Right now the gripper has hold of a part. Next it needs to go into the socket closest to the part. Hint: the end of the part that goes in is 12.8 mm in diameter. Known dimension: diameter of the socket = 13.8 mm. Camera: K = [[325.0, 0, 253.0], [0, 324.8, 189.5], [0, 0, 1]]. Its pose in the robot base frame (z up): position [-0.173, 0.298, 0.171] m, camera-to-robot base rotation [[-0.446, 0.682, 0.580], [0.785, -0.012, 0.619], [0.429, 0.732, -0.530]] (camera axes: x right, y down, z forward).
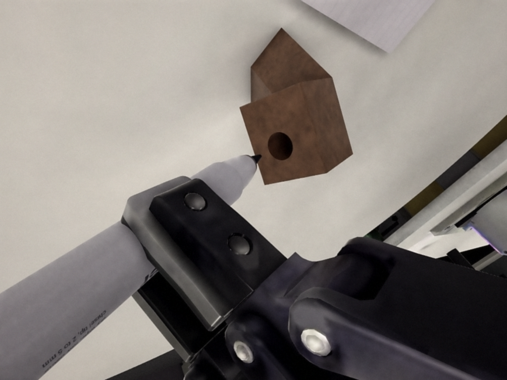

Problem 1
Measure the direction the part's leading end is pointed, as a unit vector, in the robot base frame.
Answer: [-0.04, 0.85, -0.52]
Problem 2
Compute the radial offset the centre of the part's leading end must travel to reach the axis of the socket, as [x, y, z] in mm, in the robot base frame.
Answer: [0.0, -0.2, -0.5]
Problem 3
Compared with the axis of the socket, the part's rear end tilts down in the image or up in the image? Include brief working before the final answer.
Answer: Leading end at (257, 157)
50 mm back along its center line: (185, 211)
If it were straight, that would be at (170, 195)
The difference has a component of 20.0 px down in the image
At about 3.17 px/mm, that's 20.0 / 3.17 = 6.3 mm
Its rear end leans asin(6.3 / 50) = 7° that way, so its leading end points up in the image
Answer: down
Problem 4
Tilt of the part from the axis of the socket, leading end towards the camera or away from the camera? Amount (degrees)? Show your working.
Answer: If it were straight, the part would be seen about 37° from end-on
It's seen about 34° from end-on
Its rear end leans 37 - 34 = 3° towards the camera, so its leading end points away from the camera
Answer: 3 degrees away
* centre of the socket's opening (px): (279, 146)
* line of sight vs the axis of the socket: 33 degrees
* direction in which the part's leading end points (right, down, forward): [0.46, -0.42, 0.78]
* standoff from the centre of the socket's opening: 20.3 mm
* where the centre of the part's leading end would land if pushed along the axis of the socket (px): (280, 147)
